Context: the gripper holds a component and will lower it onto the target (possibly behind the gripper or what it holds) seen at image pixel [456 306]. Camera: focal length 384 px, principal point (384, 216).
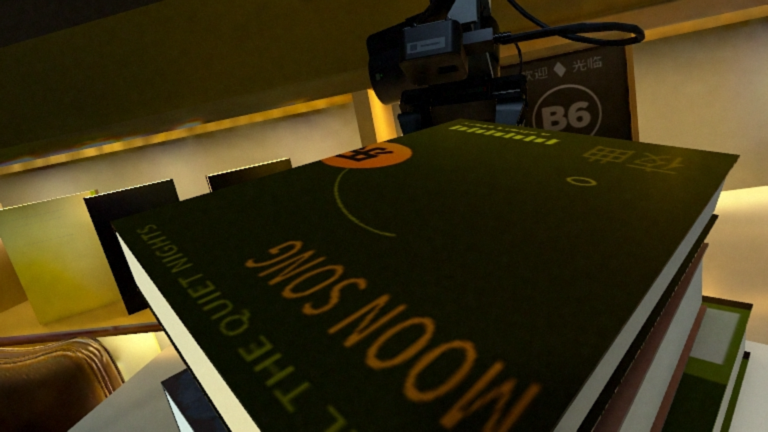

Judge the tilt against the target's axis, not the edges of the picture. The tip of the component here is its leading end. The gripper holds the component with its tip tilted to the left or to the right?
The tip is tilted to the left.
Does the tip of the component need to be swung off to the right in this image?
Yes.
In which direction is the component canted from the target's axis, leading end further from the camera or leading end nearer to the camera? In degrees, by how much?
further, 10°
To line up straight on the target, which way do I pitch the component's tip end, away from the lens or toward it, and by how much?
Toward the lens, 10°
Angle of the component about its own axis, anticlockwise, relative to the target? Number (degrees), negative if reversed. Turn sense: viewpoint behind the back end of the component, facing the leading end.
-2
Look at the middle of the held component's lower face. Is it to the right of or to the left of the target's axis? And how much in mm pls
right, 2.1 mm
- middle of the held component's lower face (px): (452, 251)
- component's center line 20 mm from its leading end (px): (453, 209)
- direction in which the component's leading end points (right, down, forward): [0.05, 0.90, 0.43]
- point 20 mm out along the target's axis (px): (449, 266)
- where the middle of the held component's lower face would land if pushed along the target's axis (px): (460, 306)
